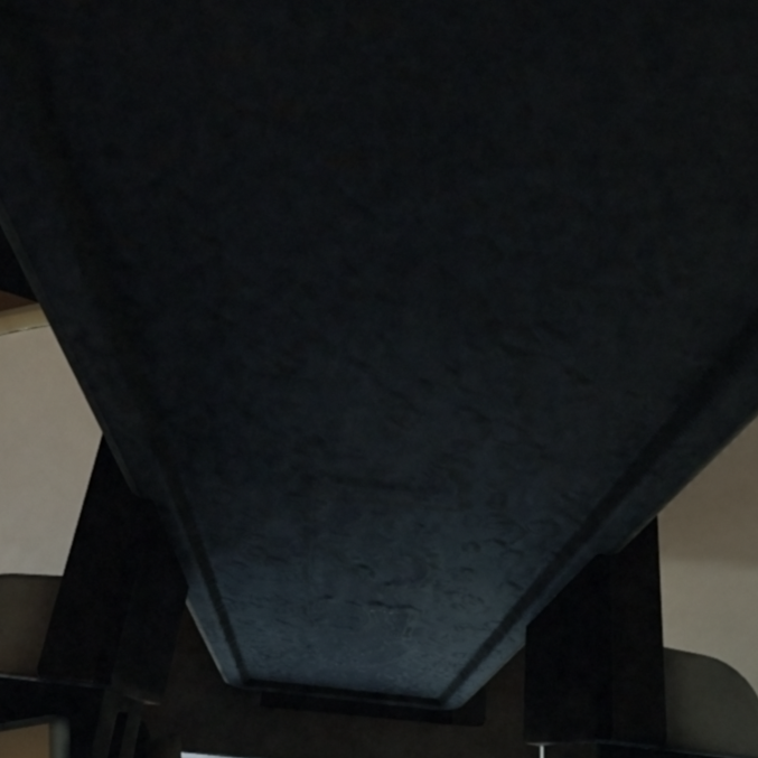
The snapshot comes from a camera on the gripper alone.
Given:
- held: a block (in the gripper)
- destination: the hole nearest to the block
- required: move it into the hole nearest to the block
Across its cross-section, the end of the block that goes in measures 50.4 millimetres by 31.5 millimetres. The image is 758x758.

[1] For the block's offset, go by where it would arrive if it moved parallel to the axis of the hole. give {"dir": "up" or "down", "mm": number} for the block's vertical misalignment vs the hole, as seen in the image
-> {"dir": "up", "mm": 1}
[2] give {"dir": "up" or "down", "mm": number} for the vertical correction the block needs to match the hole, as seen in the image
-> {"dir": "down", "mm": 1}
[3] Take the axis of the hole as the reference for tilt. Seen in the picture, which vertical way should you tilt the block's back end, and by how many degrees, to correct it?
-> Down, 5.3°
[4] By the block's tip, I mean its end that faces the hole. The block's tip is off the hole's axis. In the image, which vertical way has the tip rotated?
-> Down
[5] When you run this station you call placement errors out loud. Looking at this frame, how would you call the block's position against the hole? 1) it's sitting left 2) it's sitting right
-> 1
